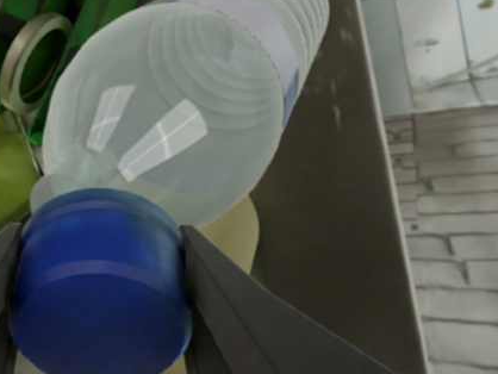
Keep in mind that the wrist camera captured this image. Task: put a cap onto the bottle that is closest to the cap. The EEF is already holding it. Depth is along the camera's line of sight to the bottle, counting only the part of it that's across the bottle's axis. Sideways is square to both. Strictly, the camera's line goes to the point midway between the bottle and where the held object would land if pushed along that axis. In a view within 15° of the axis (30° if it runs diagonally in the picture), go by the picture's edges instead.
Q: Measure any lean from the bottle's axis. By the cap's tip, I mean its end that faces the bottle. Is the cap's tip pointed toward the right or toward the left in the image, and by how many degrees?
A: Toward the left, 24°
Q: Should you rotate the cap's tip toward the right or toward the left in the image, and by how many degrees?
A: Toward the right, 24°
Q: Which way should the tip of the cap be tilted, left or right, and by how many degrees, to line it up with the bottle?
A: Right, 24 degrees
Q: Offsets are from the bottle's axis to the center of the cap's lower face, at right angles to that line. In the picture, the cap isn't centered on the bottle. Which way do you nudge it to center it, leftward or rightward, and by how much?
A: Leftward, 12.1 mm
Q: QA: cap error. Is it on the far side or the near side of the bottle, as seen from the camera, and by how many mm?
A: Near side, 22.4 mm
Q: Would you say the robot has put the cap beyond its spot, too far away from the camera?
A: No
